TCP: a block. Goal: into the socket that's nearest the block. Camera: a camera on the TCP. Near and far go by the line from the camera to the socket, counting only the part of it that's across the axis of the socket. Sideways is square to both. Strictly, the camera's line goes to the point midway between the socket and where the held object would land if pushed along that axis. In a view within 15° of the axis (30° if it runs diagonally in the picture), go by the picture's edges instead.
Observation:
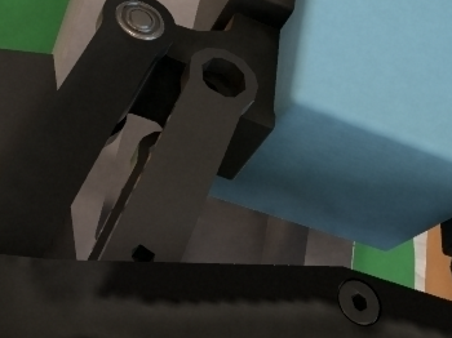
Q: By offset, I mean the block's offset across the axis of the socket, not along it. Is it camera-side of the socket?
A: No.
